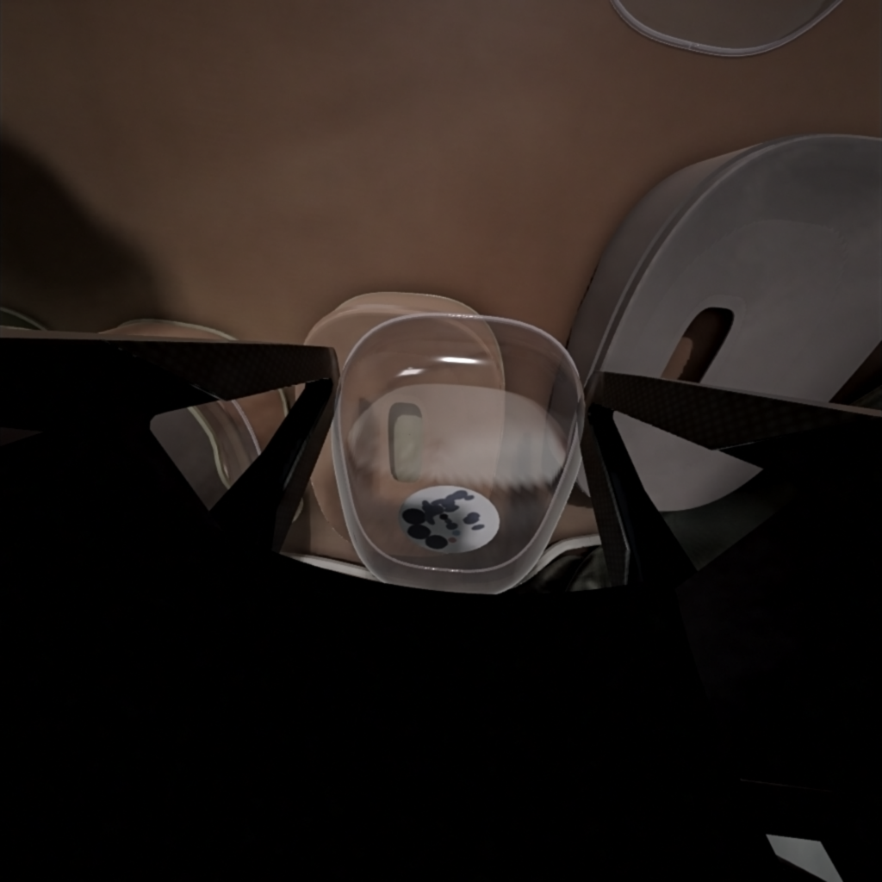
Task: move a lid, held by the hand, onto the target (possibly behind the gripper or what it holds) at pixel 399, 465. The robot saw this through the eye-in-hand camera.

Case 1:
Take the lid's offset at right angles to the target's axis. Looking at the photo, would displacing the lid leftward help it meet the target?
Yes
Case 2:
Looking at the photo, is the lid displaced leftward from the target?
No
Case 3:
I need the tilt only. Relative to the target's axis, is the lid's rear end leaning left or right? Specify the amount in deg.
0.1° left
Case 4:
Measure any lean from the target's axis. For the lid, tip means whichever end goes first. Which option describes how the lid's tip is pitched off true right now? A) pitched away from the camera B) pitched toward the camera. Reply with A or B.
B
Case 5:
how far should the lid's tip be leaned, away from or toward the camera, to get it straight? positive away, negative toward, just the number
+3.7°
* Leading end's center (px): [450, 482]
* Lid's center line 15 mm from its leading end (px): [449, 508]
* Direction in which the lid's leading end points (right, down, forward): [0.07, -0.57, 0.82]
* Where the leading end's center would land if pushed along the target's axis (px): [450, 469]
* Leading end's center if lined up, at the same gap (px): [395, 478]
